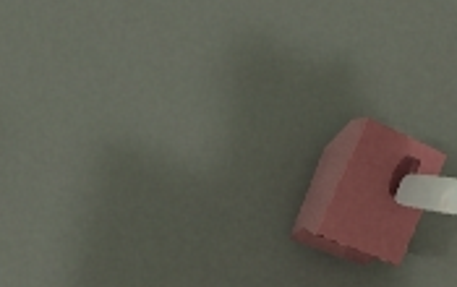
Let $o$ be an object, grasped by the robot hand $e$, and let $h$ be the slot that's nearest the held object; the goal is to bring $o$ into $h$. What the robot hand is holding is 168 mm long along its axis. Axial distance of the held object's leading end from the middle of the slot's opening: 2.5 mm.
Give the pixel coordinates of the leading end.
(401, 188)

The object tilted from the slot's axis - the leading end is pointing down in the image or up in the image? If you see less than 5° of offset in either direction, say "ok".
ok

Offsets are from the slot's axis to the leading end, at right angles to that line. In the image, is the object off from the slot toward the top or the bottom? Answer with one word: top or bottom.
bottom

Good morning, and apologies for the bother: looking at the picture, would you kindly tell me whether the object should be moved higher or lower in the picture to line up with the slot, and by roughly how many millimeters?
Higher, by 4 mm

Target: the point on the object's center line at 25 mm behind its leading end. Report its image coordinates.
(421, 191)

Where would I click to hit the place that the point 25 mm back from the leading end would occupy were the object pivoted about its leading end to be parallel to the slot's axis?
(421, 193)

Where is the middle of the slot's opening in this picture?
(403, 176)

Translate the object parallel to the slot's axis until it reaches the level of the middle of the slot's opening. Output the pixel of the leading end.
(400, 188)

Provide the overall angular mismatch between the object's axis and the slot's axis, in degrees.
0.9
